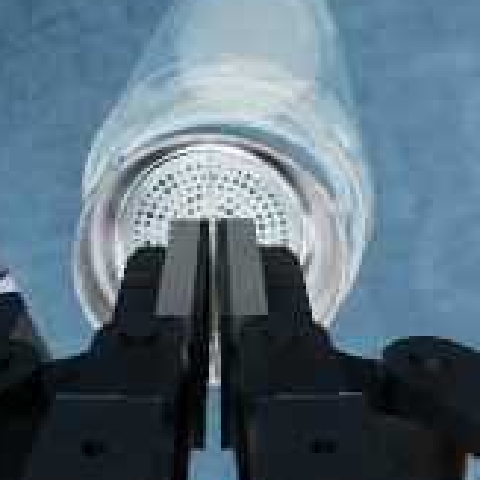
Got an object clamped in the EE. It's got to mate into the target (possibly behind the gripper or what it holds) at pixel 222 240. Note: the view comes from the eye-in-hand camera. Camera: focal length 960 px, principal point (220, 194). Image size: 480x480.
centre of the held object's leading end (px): (210, 234)
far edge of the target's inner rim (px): (205, 346)
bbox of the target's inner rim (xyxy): [100, 123, 346, 347]
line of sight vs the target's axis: 25°
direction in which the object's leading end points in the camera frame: [0.00, -0.35, 0.94]
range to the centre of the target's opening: 20.3 cm
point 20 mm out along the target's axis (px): (216, 284)
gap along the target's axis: 9.8 mm
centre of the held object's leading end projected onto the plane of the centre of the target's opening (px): (214, 215)

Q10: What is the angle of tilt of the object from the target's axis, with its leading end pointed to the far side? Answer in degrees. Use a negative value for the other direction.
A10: 2

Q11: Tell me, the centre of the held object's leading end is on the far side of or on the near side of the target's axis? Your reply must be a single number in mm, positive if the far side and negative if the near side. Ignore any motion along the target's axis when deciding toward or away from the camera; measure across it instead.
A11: -5.5

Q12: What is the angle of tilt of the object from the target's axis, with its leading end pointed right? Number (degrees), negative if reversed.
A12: -3

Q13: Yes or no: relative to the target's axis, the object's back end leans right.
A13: yes
